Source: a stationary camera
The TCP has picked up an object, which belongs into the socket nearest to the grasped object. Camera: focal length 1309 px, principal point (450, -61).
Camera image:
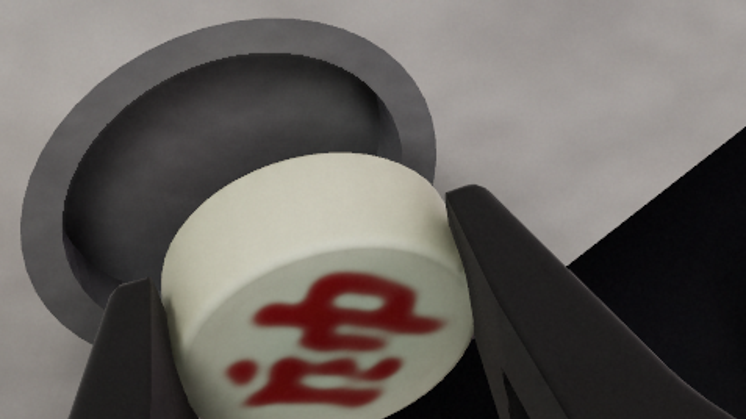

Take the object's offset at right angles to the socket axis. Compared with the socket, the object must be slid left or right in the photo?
Left

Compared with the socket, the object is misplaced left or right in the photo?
Right

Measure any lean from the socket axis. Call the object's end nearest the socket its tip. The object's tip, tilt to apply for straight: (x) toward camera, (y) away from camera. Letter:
y

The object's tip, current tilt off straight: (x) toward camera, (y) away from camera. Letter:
x

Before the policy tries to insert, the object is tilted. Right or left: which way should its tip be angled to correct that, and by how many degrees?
Left, 8 degrees

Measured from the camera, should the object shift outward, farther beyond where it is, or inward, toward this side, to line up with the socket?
Inward

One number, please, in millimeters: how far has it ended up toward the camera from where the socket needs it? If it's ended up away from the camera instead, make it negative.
-5.6 mm

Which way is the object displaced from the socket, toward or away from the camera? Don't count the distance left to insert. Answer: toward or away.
away
